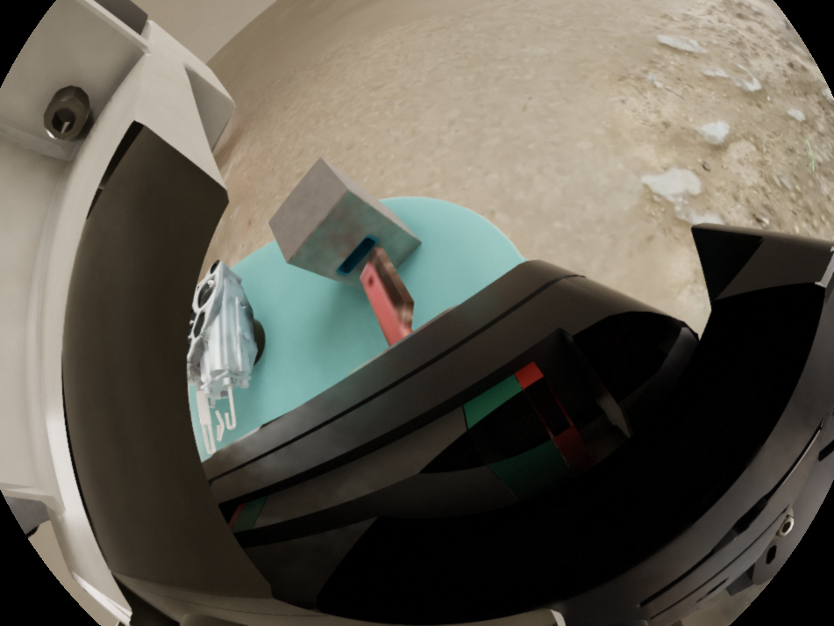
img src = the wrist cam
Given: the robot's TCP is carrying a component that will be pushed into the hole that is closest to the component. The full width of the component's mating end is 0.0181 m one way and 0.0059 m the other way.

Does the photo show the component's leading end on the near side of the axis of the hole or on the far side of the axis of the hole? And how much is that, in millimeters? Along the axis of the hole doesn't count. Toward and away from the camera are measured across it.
Far side, 5.4 mm
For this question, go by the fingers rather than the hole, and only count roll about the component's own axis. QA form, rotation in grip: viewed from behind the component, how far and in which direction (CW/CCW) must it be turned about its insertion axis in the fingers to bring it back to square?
30° CW
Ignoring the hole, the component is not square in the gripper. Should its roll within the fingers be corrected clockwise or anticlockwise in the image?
Clockwise
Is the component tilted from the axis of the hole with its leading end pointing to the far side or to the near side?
Far side
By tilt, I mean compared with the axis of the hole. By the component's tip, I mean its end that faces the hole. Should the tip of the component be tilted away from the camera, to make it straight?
No
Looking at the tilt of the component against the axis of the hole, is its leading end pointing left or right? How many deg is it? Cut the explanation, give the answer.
Right, 7°
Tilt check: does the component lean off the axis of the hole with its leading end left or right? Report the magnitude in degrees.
Right, 7°
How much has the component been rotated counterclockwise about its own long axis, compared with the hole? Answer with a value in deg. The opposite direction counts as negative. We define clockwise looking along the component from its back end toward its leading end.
22
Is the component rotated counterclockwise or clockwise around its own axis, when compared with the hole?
Counterclockwise
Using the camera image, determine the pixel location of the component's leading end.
(370, 262)
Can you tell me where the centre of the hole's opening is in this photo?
(357, 255)
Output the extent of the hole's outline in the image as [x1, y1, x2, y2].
[337, 236, 377, 274]
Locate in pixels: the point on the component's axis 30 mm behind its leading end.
(398, 315)
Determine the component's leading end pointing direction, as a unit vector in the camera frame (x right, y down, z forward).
[-0.43, -0.74, 0.52]
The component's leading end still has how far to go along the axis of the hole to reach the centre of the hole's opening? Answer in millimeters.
2.9 mm
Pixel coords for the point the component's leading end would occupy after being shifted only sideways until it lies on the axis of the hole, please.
(360, 260)
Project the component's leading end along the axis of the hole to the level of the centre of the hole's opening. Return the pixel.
(367, 257)
